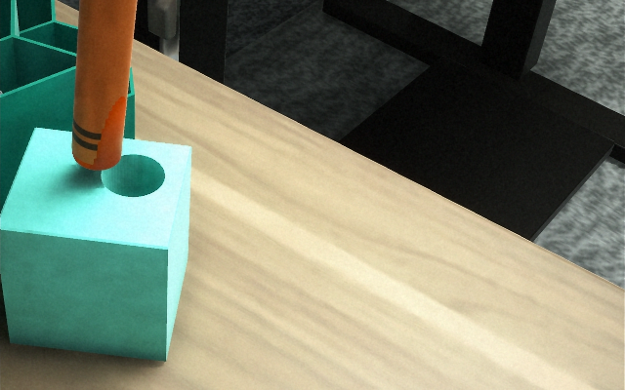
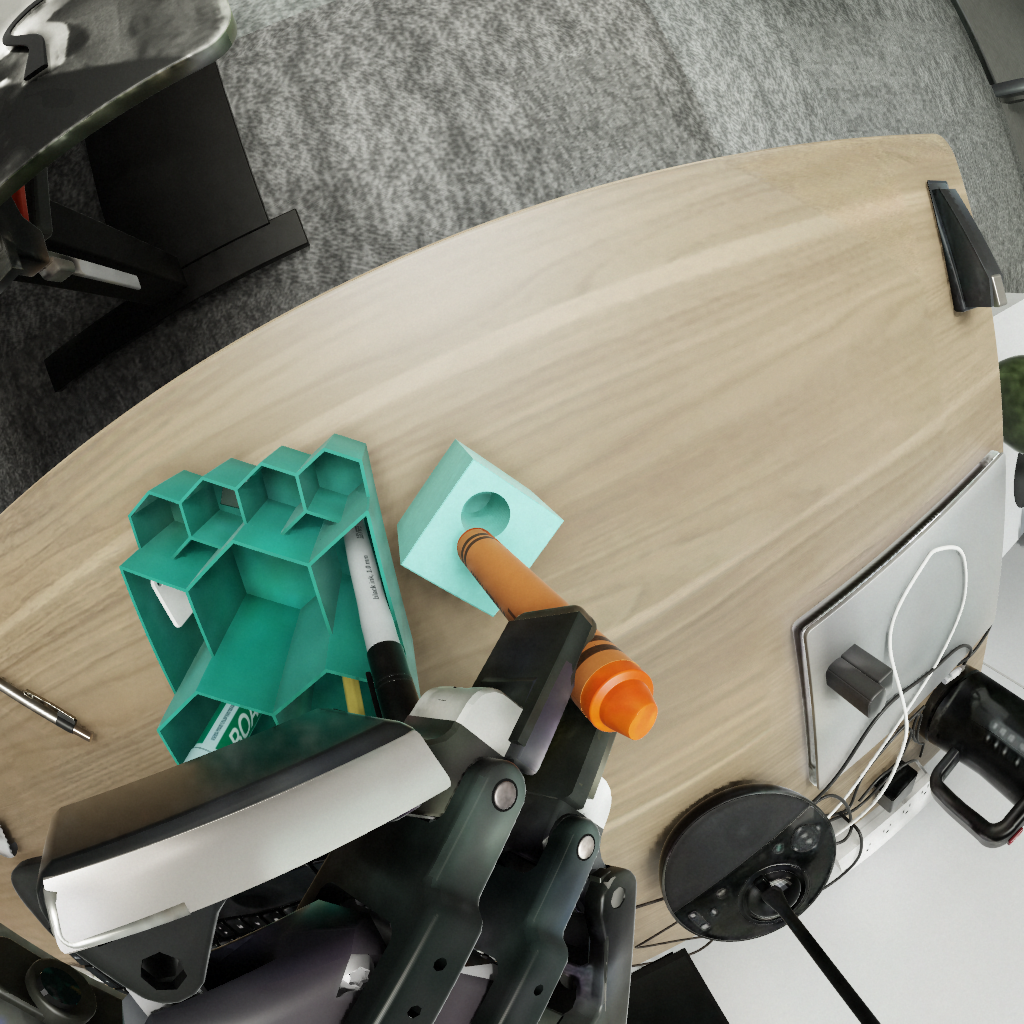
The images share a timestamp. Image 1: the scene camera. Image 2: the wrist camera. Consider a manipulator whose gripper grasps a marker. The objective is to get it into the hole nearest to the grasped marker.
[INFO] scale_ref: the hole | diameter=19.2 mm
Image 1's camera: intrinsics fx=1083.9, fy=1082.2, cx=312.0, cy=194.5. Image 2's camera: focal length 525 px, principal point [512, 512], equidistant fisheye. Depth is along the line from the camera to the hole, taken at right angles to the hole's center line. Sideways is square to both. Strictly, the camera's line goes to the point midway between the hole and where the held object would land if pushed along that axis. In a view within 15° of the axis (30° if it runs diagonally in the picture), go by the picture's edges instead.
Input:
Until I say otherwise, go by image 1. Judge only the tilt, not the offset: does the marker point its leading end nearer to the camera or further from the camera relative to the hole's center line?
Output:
Further

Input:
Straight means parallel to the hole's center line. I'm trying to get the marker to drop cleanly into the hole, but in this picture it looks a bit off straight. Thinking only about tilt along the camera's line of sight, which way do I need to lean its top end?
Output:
Away from the camera

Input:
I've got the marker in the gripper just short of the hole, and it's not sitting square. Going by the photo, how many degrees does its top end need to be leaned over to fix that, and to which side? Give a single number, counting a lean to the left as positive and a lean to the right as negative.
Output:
5°

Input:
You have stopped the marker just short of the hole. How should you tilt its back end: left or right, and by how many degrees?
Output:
Left, 5°

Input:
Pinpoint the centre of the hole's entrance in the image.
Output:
[133, 175]

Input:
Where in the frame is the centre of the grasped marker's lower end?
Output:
[96, 154]

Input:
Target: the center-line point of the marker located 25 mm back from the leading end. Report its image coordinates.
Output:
[101, 91]

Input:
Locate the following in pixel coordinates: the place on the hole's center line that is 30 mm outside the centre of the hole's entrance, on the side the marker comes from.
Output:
[132, 97]

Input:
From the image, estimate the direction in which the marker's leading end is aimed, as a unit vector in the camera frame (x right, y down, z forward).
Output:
[-0.20, 0.68, 0.71]

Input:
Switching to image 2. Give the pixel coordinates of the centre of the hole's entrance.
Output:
[485, 515]

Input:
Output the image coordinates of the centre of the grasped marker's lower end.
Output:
[475, 545]

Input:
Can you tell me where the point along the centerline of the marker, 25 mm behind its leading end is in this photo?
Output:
[495, 567]

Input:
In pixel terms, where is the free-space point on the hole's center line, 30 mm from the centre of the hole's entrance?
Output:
[502, 541]

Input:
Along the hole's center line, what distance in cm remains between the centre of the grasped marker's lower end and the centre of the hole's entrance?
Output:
0.76 cm

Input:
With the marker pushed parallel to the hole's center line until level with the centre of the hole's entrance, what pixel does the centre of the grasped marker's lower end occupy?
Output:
[472, 539]

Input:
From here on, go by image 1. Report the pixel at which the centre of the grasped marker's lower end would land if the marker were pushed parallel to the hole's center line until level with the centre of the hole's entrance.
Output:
[97, 172]

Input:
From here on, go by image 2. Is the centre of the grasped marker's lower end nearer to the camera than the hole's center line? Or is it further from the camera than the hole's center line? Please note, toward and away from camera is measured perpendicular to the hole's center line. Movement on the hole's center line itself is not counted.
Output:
Further

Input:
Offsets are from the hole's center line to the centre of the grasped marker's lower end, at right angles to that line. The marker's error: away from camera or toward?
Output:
Away from the camera.
